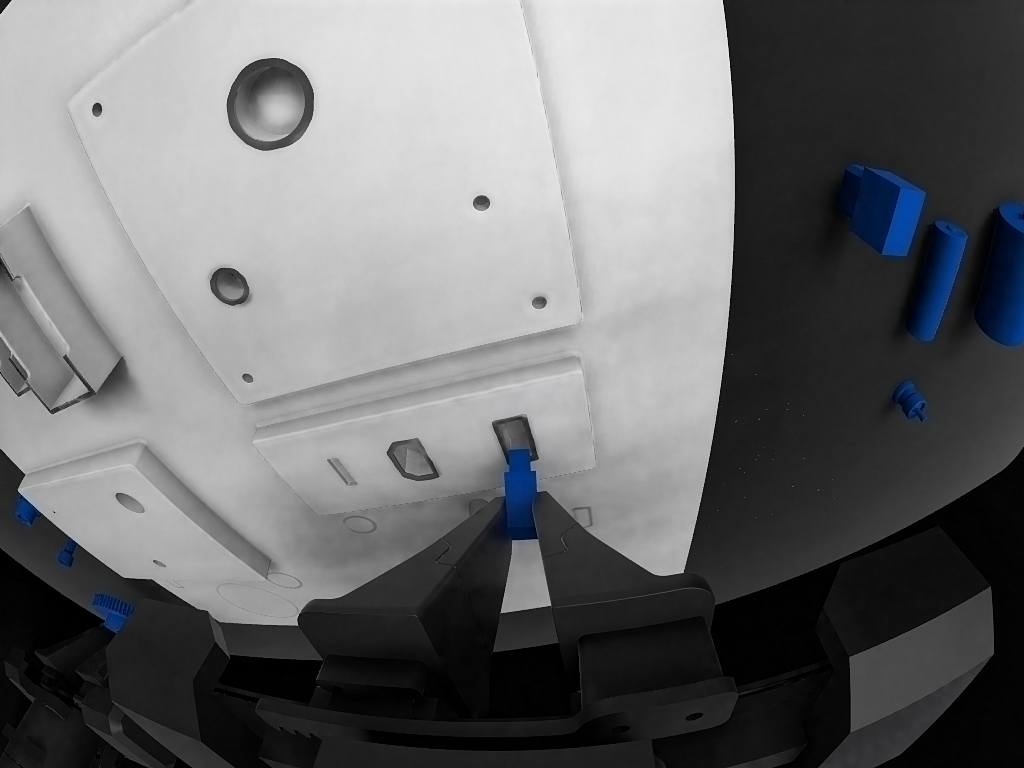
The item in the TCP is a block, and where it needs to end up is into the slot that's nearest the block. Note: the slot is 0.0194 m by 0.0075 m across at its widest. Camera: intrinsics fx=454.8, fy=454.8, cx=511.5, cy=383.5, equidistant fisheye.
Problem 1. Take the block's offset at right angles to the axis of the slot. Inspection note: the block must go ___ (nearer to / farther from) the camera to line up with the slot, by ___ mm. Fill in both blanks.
Nearer to, 10 mm
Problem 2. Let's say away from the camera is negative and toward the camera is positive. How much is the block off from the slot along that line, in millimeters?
-10 mm
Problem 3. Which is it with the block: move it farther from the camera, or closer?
Move it closer to the camera, 10 mm.
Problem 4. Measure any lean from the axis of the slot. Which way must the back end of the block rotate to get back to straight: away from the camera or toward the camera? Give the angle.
Toward the camera, 3.6°
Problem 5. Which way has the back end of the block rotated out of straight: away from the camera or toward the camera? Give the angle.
Away from the camera, 3.6°
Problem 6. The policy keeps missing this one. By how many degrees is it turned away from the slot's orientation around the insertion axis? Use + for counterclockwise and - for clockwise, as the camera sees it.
-9.9°
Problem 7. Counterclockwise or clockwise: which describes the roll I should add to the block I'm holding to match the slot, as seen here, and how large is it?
Counterclockwise, 9.9°.
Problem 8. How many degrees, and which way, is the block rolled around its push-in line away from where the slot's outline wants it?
9.9° clockwise.
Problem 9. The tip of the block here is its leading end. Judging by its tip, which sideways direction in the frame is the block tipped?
Right
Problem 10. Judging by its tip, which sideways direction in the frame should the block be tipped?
Left
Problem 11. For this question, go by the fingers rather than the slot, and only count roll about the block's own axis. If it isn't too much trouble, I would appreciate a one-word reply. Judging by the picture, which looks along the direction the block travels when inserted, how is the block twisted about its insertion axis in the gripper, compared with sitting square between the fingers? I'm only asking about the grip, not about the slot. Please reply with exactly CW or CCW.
CW
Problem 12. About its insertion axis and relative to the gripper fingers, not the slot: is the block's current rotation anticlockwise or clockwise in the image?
clockwise
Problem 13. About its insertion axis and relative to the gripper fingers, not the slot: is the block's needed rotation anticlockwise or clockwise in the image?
anticlockwise
